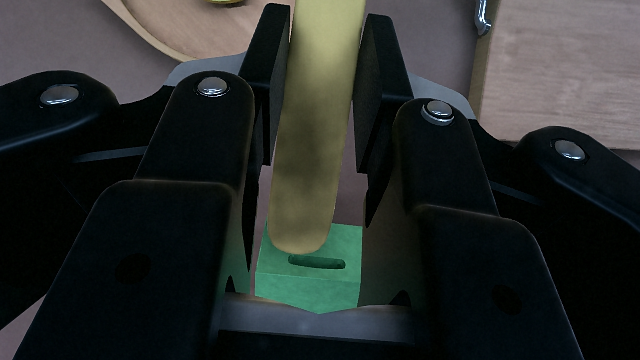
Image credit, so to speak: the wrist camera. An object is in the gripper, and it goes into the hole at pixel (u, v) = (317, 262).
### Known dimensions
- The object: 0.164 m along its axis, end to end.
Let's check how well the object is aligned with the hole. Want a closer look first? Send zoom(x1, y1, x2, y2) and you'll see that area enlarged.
zoom(170, 20, 430, 280)
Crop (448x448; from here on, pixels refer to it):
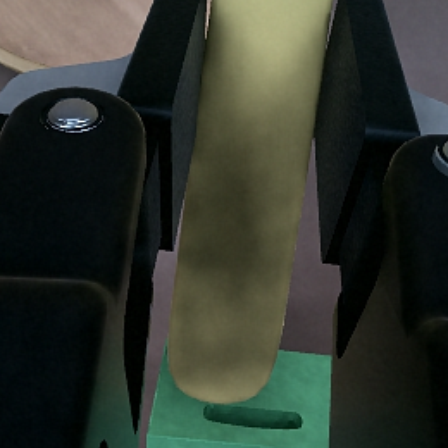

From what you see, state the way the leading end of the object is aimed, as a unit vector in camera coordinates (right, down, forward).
[-0.15, 0.81, 0.57]

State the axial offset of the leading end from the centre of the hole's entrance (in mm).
8.9

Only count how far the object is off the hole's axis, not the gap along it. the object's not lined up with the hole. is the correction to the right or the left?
to the right

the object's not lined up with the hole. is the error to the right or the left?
to the left

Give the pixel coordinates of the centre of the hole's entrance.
(253, 417)

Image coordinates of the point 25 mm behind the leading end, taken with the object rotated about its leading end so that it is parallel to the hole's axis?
(226, 328)

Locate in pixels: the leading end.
(215, 400)

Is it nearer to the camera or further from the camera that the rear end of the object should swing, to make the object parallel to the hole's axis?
Nearer

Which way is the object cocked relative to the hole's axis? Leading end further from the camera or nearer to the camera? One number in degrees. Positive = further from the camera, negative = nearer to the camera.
-5.8

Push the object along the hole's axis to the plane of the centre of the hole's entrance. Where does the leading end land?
(212, 421)

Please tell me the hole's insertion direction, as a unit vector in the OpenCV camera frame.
[-0.15, 0.75, 0.65]

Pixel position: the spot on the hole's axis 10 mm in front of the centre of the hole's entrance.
(259, 394)

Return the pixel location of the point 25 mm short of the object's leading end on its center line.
(227, 320)

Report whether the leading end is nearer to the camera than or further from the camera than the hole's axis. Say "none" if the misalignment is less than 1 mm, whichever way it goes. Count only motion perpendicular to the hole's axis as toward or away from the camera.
Nearer

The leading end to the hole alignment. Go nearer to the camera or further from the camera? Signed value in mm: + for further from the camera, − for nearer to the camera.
3.5
